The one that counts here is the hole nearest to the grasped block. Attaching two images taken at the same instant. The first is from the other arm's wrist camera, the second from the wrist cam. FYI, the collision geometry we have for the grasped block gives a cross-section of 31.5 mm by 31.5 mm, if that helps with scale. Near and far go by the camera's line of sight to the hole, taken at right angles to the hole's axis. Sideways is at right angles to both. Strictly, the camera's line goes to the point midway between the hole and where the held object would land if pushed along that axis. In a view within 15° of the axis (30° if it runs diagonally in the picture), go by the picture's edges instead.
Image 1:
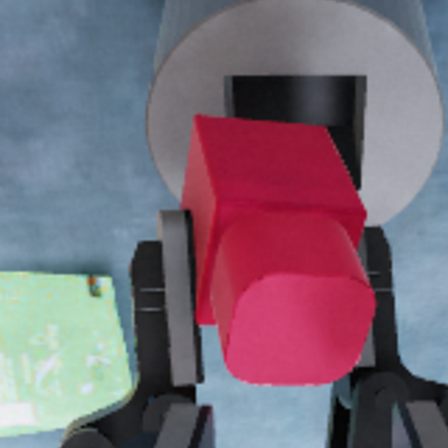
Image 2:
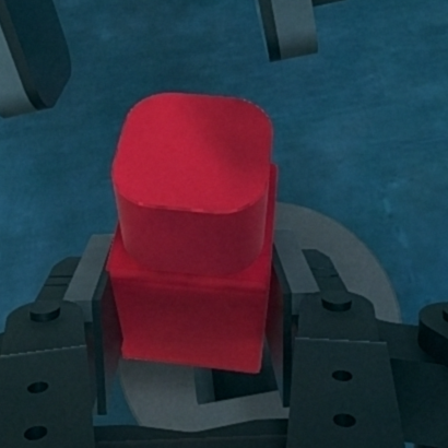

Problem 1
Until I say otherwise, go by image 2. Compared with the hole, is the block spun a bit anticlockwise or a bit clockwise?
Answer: clockwise
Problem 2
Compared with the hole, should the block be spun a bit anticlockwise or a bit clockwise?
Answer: anticlockwise
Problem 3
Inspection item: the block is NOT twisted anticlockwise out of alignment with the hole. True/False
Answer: True
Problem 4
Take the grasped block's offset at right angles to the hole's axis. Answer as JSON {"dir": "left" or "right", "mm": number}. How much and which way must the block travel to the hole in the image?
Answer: {"dir": "right", "mm": 10.4}
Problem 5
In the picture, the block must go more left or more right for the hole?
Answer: More right
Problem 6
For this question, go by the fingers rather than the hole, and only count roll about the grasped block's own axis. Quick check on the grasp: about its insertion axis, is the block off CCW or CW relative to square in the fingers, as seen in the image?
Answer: CW
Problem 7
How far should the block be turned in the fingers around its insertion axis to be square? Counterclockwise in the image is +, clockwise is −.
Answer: 9°
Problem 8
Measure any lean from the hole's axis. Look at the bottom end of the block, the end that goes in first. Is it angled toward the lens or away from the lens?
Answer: toward
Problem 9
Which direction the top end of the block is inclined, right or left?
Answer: It is inclined to the right.
